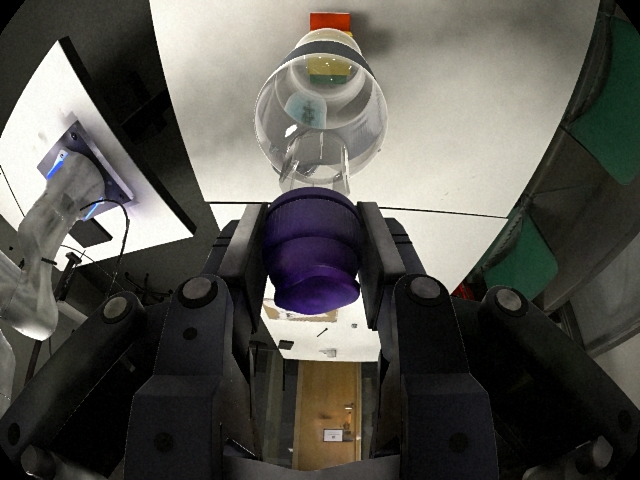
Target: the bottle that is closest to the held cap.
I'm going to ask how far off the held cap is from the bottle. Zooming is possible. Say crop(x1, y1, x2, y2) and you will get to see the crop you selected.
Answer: crop(190, 110, 410, 330)
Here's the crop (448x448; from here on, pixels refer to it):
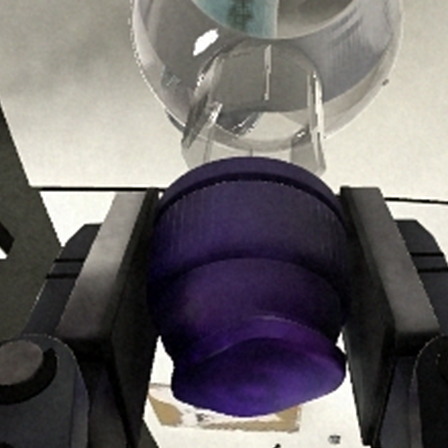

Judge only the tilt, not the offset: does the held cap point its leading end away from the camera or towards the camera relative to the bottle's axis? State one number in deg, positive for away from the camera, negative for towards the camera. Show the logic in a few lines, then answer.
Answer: If it were straight, the held cap would be seen about 48° from end-on
It's seen about 47° from end-on
Its back end leans 48 - 47 = 1° towards the camera, so its leading end points away from the camera
=> 1

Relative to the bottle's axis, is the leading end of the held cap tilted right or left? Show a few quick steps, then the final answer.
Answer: Leading end at (249, 230)
20 mm back along its center line: (250, 333)
If it were straight, that would be at (240, 334)
The difference has a component of 9.6 px right
At about 7.01 px/mm, that's 9.6 / 7.01 = 1.4 mm
Its back end leans asin(1.4 / 20) = 4° that way, so its leading end points left
=> Left

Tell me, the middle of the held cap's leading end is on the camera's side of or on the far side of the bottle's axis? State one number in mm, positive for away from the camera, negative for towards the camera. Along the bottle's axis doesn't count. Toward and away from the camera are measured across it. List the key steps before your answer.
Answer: Leading end at (249, 230), bottle at (254, 159)
Gap along the axis ≈ 14.9 mm
Pushed straight on, it lands at (254, 170)
Its miss has a component of 10.8 px away from the camera
Scale that way ≈ 4.11 px/mm
Offset = 10.8 / 4.11 = 2.6 mm
=> 2.6
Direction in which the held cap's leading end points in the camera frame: [-0.03, -0.78, 0.63]
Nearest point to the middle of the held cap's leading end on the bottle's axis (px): (248, 219)
